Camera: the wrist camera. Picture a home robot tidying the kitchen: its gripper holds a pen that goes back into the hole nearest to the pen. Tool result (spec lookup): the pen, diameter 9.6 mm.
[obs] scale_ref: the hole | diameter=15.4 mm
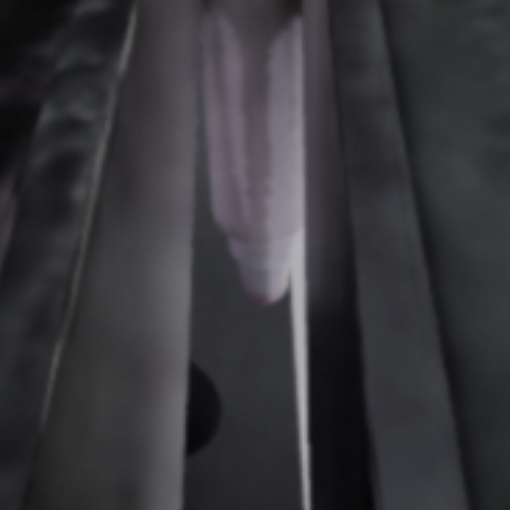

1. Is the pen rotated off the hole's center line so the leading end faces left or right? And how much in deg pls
10.0 deg right

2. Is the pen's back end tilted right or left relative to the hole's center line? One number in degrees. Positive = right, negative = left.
-10.0

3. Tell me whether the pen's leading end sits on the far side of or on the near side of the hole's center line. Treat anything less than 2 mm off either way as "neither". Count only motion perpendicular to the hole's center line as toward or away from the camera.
far side

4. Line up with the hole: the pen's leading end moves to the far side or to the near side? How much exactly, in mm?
5.6 mm to the near side

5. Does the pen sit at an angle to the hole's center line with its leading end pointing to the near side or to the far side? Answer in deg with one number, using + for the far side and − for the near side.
17.6

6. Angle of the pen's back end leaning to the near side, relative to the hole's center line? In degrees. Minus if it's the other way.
17.6
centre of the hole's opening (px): [146, 400]
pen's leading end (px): [264, 290]
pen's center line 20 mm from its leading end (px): [259, 150]
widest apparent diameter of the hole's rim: 154 px
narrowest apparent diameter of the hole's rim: 115 px
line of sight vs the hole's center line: 48.1 deg
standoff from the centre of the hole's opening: 11.4 mm
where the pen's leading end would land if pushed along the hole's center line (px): [244, 382]
